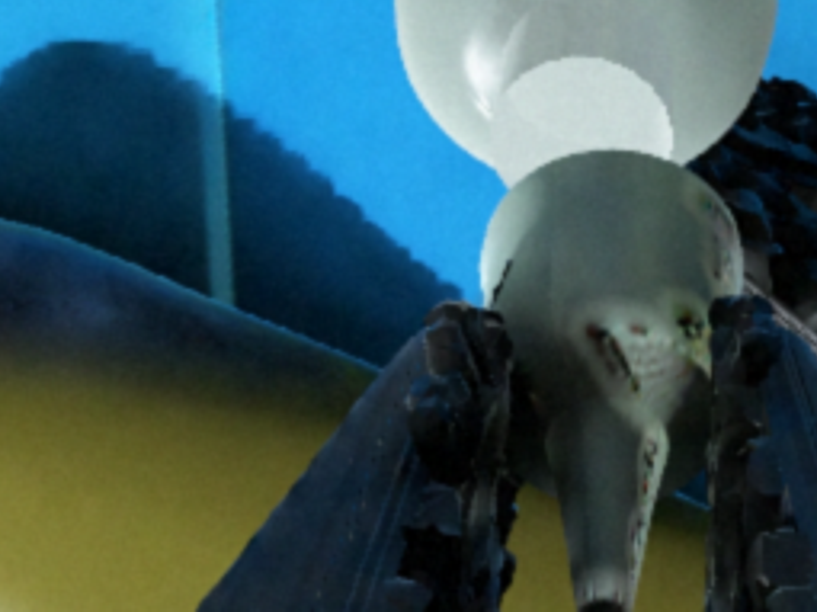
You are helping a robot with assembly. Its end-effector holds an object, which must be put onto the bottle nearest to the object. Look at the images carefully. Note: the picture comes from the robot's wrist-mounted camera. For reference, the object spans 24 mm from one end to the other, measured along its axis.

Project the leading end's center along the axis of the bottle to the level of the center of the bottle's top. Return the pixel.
(615, 209)
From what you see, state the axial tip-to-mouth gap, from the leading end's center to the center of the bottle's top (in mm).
5 mm
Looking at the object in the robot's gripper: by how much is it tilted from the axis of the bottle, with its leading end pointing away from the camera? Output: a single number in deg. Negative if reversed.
-8
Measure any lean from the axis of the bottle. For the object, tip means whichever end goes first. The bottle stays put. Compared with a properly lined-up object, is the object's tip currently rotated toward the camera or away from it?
The tip is rotated 8° toward the camera.
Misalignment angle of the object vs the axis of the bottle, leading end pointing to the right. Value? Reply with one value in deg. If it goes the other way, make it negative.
-1
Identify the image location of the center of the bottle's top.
(580, 140)
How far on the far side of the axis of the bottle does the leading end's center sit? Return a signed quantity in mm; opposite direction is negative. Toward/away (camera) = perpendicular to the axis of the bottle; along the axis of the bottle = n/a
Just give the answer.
4
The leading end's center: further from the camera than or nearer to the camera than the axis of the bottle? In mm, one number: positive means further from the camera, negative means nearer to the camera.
4
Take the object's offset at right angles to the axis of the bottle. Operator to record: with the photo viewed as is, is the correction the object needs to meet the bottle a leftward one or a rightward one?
Leftward
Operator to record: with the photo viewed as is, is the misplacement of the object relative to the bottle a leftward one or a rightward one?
Rightward
